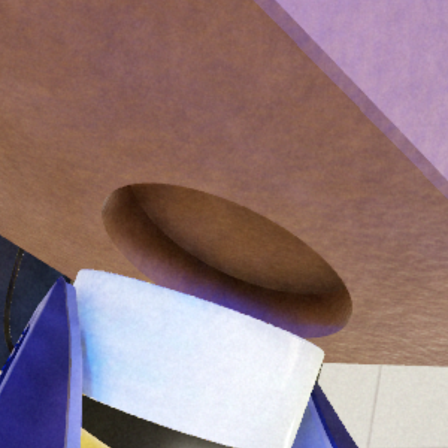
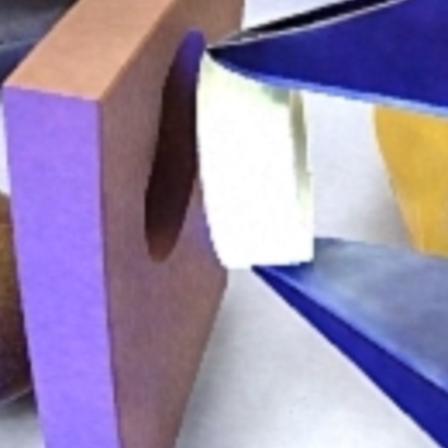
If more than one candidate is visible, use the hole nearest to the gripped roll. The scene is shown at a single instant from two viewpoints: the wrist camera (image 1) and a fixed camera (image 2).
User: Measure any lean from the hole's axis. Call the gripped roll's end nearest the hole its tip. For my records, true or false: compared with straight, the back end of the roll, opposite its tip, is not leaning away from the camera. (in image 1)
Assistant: False

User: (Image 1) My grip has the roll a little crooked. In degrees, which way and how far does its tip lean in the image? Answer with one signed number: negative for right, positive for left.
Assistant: 6.8°

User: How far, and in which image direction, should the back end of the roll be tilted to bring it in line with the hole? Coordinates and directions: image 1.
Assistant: 6.8° to the left
